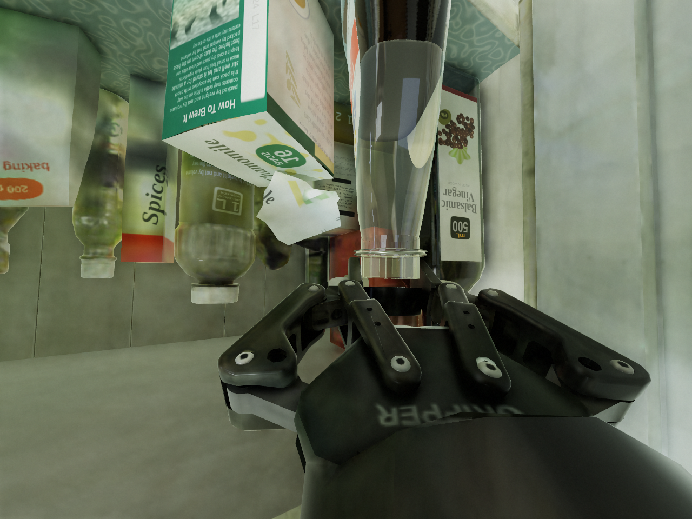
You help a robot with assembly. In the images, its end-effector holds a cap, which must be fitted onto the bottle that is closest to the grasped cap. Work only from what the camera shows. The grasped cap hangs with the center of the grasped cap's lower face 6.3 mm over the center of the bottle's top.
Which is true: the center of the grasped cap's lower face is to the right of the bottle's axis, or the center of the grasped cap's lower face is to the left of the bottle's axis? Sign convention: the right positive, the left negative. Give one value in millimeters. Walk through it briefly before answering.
Leading end at [388, 287], bottle at [389, 277]
Gap along the axis ≈ 6.3 mm
Pushed straight on, it lands at [388, 277]
Its miss has a component of 0.6 px to the left
Scale that way ≈ 1.64 px/mm
Offset = 0.6 / 1.64 = 0.4 mm
Final answer: -0.4
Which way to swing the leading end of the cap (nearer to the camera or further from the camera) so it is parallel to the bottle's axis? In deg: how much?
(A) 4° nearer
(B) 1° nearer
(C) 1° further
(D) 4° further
A
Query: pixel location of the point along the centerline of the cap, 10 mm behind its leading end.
[388, 303]
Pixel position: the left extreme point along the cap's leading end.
[356, 286]
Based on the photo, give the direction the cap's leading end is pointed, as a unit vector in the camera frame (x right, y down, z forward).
[0.03, -0.99, 0.12]
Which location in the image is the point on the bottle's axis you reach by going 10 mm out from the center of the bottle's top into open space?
[389, 294]
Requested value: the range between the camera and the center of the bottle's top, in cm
14.8 cm
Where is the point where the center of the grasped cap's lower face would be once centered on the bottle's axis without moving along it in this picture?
[389, 288]
